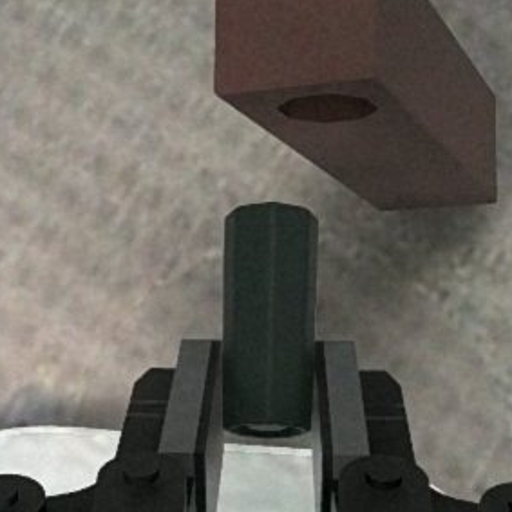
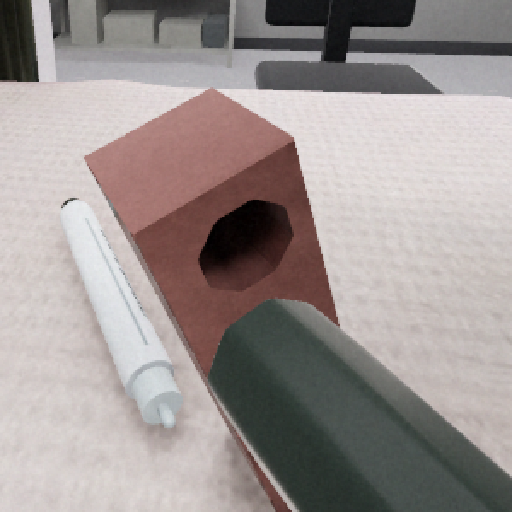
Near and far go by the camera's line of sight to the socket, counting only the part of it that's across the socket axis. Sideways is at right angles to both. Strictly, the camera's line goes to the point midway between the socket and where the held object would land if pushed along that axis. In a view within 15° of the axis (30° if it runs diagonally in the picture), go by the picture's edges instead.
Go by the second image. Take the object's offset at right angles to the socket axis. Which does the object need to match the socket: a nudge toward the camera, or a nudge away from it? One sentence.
It needs a nudge away from the camera.
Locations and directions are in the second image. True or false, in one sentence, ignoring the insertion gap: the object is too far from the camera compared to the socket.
False, it is not too far from the camera.
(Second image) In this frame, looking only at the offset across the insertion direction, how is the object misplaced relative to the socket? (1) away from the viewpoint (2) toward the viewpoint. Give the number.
2
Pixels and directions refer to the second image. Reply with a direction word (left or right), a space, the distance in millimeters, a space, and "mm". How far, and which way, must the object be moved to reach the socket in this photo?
right 8 mm
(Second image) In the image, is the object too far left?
Yes
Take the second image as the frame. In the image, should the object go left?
No
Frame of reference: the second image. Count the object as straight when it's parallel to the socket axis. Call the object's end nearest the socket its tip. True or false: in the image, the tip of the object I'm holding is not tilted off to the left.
False
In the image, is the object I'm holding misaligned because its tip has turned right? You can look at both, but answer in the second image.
No
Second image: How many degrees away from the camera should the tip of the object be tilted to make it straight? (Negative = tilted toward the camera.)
-8°
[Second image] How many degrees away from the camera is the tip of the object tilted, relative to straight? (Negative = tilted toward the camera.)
8°
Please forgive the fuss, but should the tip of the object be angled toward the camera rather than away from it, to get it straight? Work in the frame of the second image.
Yes
